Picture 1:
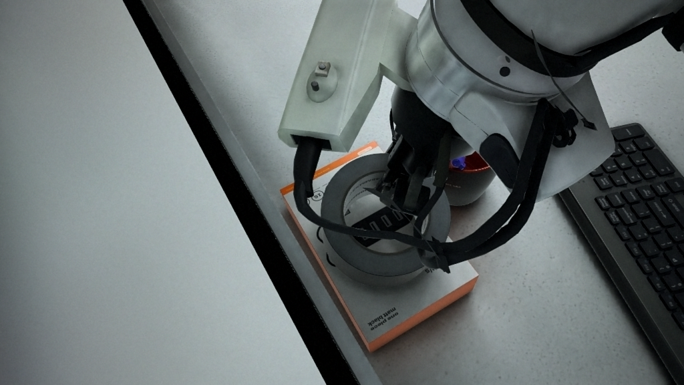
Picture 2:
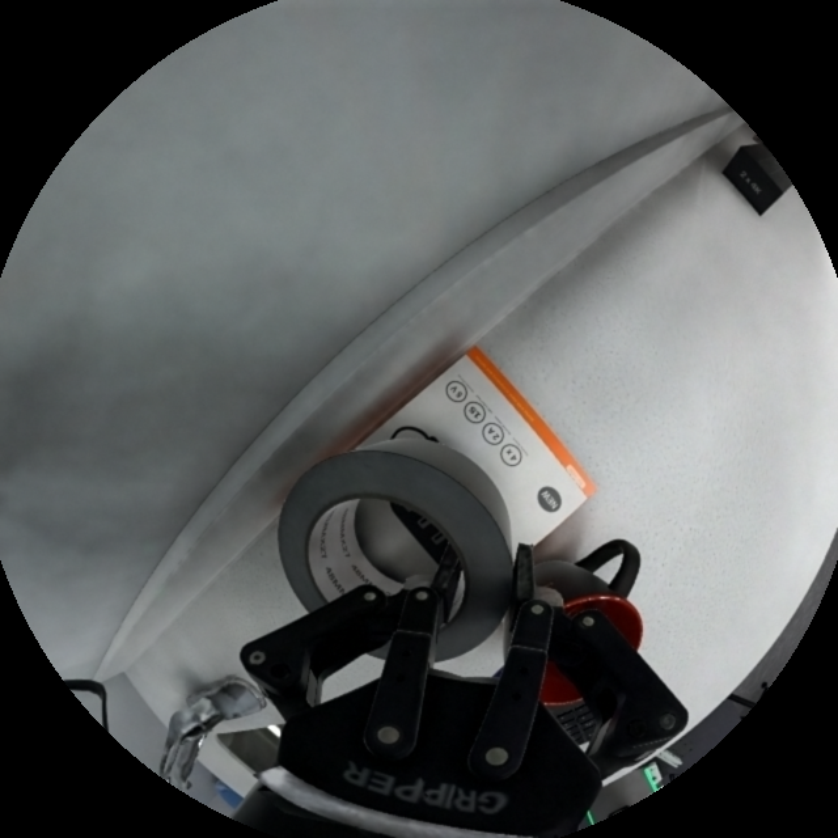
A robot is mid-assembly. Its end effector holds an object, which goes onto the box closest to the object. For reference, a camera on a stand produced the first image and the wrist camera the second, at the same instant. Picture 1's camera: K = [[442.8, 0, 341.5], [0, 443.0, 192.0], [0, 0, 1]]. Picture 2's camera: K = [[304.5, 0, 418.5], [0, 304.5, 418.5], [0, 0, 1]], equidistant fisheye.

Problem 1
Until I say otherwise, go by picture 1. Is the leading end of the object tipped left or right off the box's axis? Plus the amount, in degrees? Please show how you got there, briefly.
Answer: Leading end at [379, 228]
50 mm back along its center line: [385, 211]
If it were straight, that would be at [378, 204]
The difference has a component of 6.7 px right
At about 1.12 px/mm, that's 6.7 / 1.12 = 6.0 mm
Its tail end leans asin(6.0 / 50) = 7° that way, so its leading end points left
Answer: Left, 7 deg

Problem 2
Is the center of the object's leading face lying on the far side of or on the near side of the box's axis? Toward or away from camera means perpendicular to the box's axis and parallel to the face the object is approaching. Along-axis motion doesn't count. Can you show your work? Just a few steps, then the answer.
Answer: Picture 1: leading end at [379, 228], box at [371, 229]
Picture 2: leading end at [411, 534], box at [424, 514]
Let g be the gap along the axis, d the offset away from picture 1's camera, and s the offset to the right in picture 1
s ≈ 8.1 mm
In picture 1 it looks -0.2 mm out along the axis: 0.44 g + 0.9 d - 0.02 s = -0.2
In picture 2 it looks 14.1 mm out along the axis: 0.25 g - 0.68 d + 0.69 s = 14.1
Solving: g = 14.6 mm, d = -7.2 mm
Answer: Near side

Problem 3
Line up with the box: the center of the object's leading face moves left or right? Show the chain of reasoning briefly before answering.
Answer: Leading end at [379, 228], box at [371, 229]
Gap along the axis ≈ 14.7 mm
Pushed straight on, it lands at [380, 235]
Its miss has a component of 7.8 px right
Scale that way ≈ 0.97 px/mm
Offset = 7.8 / 0.97 = 8.0 mm
Answer: Left

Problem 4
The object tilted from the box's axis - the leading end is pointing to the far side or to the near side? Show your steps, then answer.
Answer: If it were straight, the object would be seen about 26° from end-on
It's seen about 19° from end-on
Its tail end leans 26 - 19 = 7° to the near side, so its leading end points to the far side
Answer: Far side
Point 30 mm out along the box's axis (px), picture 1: [370, 215]
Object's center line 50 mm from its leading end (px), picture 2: [379, 576]
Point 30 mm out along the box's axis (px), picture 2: [416, 525]
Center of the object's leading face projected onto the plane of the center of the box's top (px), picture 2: [415, 528]
